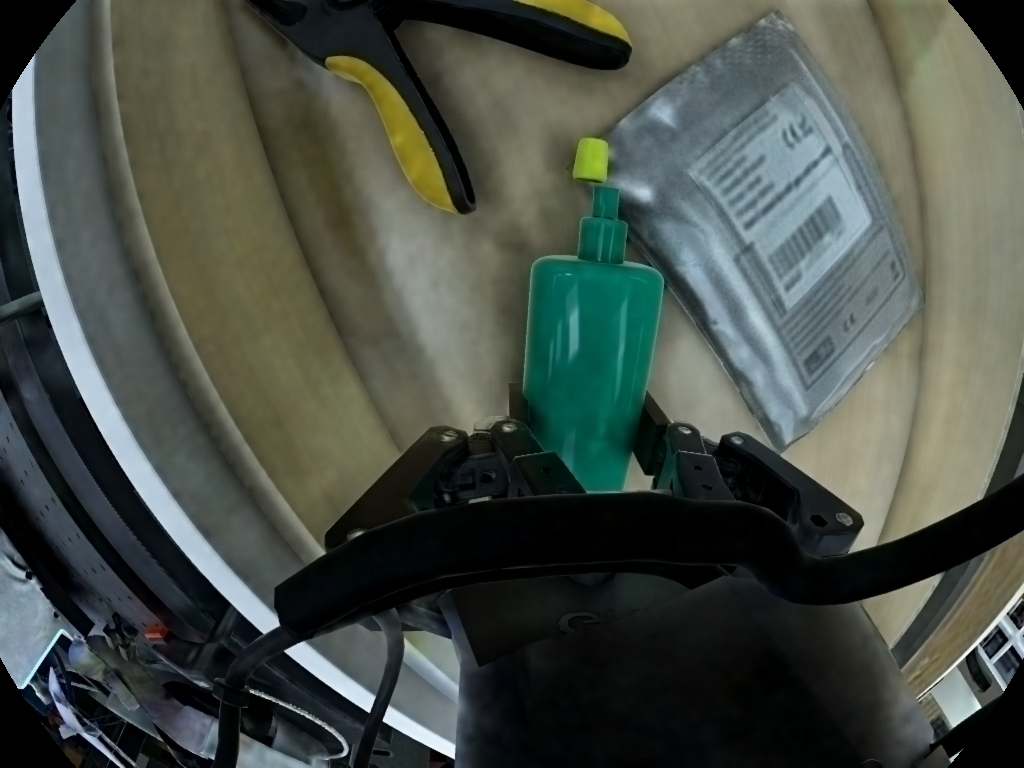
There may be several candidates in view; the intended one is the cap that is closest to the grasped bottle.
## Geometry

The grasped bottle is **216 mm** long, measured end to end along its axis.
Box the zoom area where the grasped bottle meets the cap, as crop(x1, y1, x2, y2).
crop(550, 140, 680, 270)
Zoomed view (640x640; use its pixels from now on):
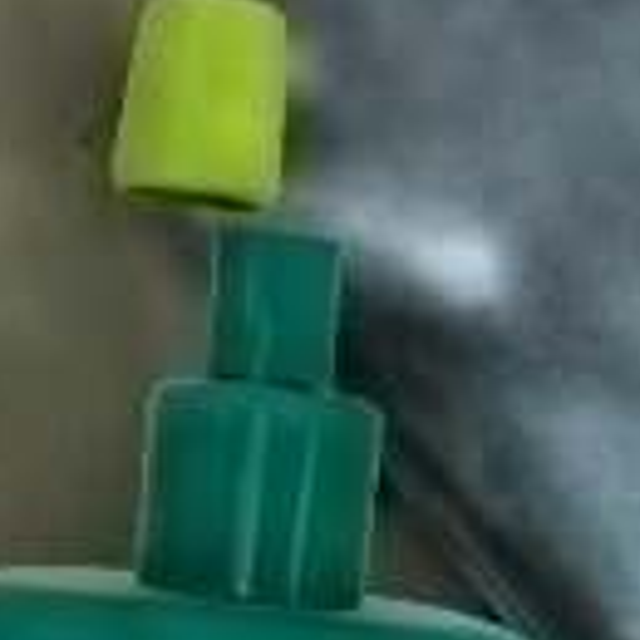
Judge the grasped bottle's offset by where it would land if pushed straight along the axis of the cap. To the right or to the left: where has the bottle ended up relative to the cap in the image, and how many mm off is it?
To the right, 6 mm
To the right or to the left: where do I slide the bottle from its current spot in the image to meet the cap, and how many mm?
To the left, 6 mm
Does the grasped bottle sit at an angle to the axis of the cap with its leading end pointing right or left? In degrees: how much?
Left, 4°
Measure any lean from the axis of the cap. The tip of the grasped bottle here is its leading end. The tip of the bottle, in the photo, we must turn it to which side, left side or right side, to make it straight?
right
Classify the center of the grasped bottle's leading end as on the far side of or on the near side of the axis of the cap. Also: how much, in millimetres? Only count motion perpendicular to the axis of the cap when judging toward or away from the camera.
Can't tell exactly from this view: somewhere between 12 mm to the near side and 2 mm to the far side. A closer look or another angle would help.
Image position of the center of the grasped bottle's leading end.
(278, 238)
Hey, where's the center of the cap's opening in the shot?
(192, 198)
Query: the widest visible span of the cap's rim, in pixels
138 px
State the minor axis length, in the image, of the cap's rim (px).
14 px
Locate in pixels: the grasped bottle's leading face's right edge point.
(341, 245)
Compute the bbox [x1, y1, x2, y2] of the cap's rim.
[124, 185, 260, 210]
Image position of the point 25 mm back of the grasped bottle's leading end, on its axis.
(249, 590)
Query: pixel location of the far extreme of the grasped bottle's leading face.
(276, 243)
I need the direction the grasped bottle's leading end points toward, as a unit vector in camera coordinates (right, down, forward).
[0.05, -0.91, -0.40]
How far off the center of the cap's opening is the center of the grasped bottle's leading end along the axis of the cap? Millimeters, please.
2 mm
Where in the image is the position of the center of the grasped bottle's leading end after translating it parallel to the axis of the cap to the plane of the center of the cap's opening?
(282, 205)
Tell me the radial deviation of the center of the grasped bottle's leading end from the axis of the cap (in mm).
8 mm
